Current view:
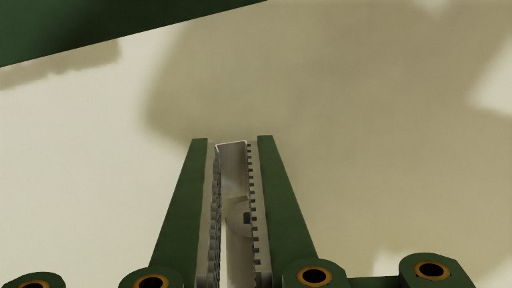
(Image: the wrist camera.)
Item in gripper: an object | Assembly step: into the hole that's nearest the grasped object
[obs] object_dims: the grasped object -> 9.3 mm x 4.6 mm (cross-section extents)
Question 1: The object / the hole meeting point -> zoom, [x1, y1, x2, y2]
[150, 110, 320, 280]
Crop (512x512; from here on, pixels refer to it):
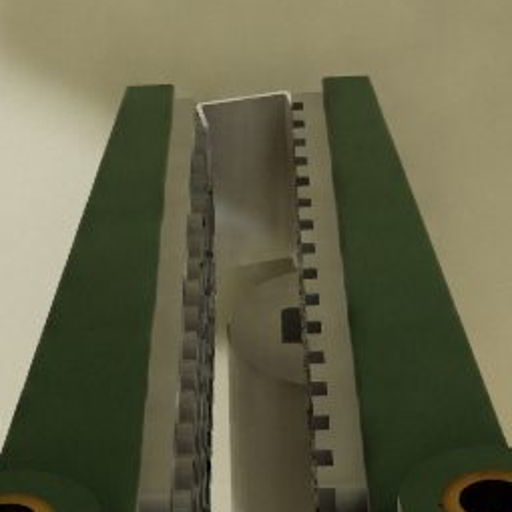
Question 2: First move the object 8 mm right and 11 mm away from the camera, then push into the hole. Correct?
Not yet. Tilt the object's rear end 3° away from the camera, pivoting on its leading end. Twist it 12° clockwise, as seen from its rear end. Then make that move, and push it straight in.
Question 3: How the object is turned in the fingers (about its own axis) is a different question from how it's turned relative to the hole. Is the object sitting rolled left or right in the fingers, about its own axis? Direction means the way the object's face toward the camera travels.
Right
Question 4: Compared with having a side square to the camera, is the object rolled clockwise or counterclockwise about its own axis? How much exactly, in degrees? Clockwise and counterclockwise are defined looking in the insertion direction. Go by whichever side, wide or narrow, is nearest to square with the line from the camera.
Counterclockwise, 10°
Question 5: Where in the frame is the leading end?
(255, 273)
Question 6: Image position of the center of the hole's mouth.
(333, 324)
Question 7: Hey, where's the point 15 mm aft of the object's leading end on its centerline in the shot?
(249, 148)
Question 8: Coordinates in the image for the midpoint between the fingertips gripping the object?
(253, 203)
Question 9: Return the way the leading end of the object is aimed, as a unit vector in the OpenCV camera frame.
[0.03, 0.87, 0.50]
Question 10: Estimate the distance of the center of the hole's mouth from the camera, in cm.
19.9 cm
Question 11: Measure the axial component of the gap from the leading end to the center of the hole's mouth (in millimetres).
13 mm
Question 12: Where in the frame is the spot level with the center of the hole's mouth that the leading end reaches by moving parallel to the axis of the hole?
(257, 381)
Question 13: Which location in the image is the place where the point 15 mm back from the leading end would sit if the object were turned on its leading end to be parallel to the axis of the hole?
(254, 144)
